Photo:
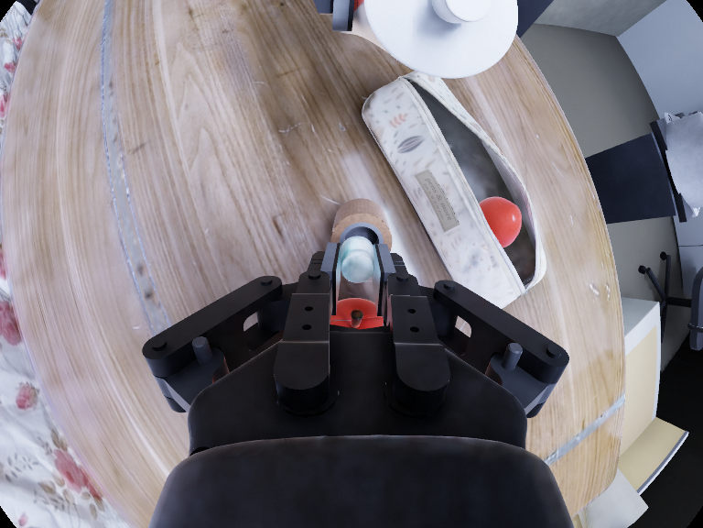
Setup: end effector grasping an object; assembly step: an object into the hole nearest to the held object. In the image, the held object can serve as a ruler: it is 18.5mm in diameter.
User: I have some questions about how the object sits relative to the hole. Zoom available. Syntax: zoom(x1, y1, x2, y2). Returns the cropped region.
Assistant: zoom(300, 200, 400, 300)
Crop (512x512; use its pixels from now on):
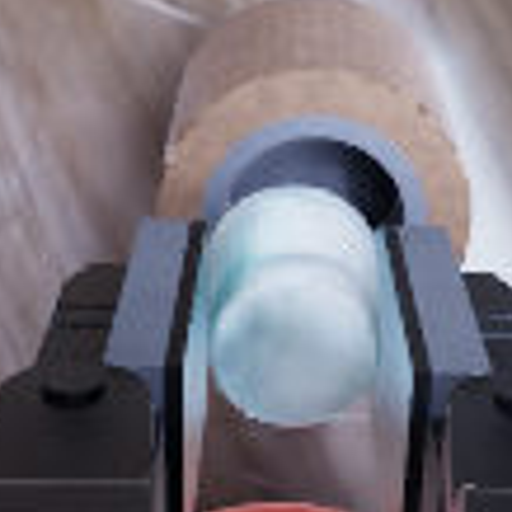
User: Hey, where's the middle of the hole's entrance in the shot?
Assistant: [314, 222]
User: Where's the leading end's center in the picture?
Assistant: [292, 266]
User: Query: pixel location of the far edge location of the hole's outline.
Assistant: [315, 304]
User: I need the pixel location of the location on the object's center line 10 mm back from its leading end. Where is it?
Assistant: [293, 308]
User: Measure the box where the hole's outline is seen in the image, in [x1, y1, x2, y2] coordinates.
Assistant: [222, 136, 405, 304]
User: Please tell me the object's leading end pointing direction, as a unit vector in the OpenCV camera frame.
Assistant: [0.01, -0.46, 0.89]
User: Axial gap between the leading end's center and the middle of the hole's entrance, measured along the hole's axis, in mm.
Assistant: 4 mm
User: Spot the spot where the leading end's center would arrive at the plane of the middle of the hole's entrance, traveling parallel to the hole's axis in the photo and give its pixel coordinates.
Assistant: [292, 249]
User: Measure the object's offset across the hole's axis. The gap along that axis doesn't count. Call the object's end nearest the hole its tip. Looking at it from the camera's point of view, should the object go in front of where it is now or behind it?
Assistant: front
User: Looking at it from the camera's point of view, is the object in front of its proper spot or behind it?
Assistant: behind
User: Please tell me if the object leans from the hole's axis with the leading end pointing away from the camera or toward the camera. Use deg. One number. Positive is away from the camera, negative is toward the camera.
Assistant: 0
